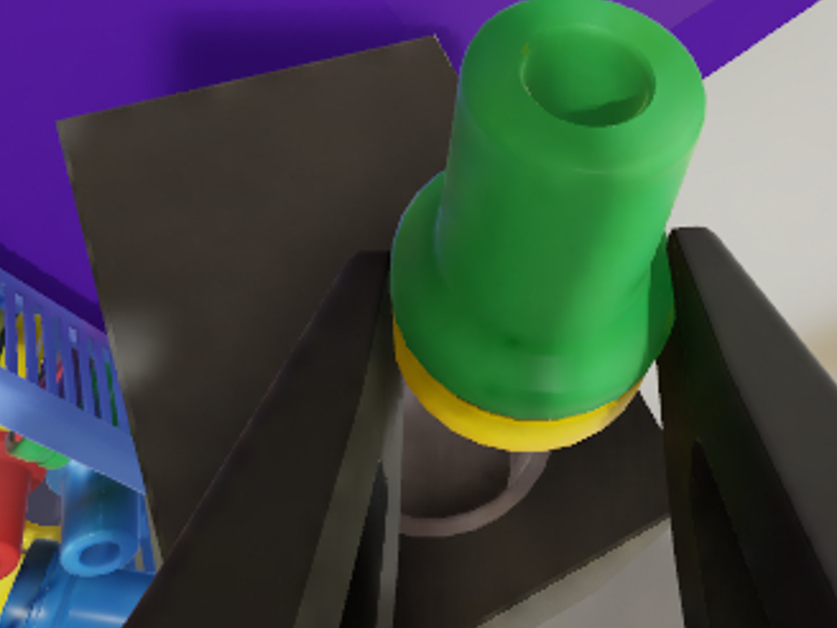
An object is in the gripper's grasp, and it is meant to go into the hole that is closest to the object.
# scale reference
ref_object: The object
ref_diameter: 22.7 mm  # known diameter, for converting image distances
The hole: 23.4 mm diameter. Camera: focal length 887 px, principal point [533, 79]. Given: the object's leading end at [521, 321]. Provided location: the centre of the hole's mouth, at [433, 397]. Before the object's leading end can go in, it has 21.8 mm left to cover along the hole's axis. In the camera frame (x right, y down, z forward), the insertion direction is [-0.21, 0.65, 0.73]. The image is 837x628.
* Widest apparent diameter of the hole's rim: 225 px
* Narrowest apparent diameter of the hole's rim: 221 px
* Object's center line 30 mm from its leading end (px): [583, 87]
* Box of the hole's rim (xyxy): [318, 295, 542, 518]
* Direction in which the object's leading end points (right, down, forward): [-0.14, 0.68, 0.72]
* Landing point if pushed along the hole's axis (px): [480, 415]
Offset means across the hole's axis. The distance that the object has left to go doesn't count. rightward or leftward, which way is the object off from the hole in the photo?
rightward
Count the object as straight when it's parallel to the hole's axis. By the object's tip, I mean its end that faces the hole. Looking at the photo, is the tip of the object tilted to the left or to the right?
To the right.
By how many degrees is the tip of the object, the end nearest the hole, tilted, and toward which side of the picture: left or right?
4° to the right
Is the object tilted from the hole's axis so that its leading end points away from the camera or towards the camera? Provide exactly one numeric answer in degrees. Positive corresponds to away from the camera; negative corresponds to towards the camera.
0
